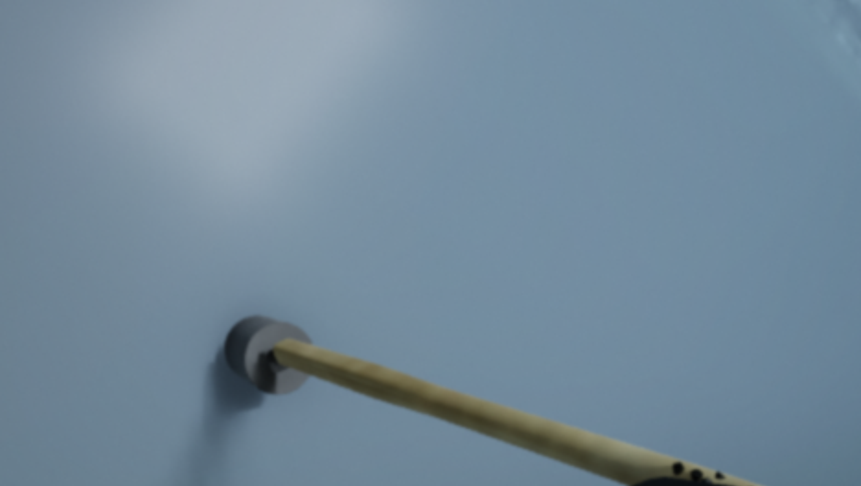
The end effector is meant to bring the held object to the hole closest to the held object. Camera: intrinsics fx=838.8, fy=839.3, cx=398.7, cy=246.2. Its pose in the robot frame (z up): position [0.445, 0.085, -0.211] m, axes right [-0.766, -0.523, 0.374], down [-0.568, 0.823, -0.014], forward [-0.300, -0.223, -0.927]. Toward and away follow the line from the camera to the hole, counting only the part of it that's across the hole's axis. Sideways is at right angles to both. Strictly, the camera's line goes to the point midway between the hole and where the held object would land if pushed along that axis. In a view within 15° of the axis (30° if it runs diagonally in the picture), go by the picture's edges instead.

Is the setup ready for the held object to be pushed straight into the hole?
No. Tilt the held object's back end 5° to the near side, pivoting on its leading end. Move the held object 3 mm toward the bottom of the picture and 3 mm to the far side. Then guide it straight in.
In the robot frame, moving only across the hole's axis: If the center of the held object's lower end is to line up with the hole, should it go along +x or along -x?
-x
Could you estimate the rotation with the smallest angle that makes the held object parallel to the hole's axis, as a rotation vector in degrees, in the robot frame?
[-2, 5, 0]
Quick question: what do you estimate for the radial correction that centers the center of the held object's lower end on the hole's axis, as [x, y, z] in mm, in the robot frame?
[-3.7, 2.0, 0.0]
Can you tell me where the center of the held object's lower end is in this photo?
x=284, y=350
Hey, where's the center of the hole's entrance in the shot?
x=280, y=358
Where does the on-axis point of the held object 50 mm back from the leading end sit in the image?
x=349, y=372
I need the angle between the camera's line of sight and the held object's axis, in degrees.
21°
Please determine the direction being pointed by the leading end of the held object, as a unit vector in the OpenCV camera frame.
[-0.46, 0.00, 0.89]
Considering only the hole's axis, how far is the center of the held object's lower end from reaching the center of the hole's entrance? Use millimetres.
12 mm
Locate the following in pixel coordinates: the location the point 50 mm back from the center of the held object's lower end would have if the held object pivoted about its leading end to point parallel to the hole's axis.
x=332, y=370
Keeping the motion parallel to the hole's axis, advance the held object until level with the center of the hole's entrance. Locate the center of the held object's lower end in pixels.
x=274, y=347
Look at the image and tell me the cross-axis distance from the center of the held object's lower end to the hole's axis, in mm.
4 mm
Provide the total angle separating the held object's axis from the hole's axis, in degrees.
6°
